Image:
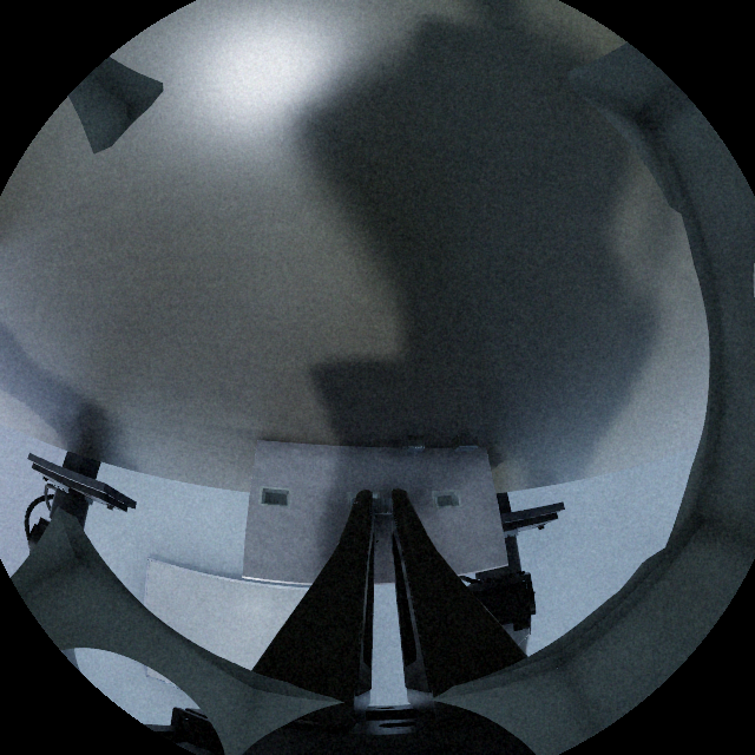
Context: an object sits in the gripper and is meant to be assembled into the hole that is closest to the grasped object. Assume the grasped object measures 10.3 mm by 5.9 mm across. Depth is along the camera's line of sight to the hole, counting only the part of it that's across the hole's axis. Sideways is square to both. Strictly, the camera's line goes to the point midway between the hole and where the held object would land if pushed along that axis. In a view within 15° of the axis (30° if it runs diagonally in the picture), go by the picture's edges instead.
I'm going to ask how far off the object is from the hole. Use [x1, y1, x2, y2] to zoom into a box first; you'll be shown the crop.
[300, 460, 420, 580]
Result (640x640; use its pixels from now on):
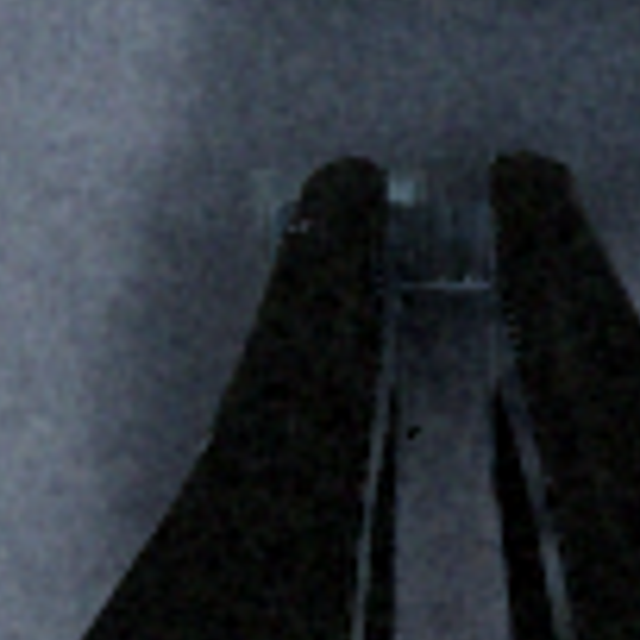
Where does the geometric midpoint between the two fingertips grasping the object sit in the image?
[437, 213]
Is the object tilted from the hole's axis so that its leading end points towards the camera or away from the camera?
Away
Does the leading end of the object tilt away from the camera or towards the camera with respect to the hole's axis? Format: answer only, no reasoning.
Away
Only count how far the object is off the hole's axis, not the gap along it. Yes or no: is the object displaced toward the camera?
Yes
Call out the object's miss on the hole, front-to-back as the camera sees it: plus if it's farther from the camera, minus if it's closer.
-2.3 mm
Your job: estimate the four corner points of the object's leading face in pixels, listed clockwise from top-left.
[365, 208], [508, 208], [508, 289], [363, 288]
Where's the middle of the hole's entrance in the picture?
[342, 221]
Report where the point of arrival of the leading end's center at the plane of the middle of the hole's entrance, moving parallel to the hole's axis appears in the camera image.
[402, 290]
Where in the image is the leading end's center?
[436, 249]
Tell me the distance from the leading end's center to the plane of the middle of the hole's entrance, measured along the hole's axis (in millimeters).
15.2
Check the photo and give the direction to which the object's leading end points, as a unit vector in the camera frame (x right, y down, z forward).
[0.00, 0.44, 0.90]
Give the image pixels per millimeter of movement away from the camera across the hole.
11.6
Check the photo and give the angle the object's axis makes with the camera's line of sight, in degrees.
1
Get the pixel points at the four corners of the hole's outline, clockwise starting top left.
[271, 178], [410, 180], [414, 263], [272, 262]
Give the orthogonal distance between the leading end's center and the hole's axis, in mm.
7.5
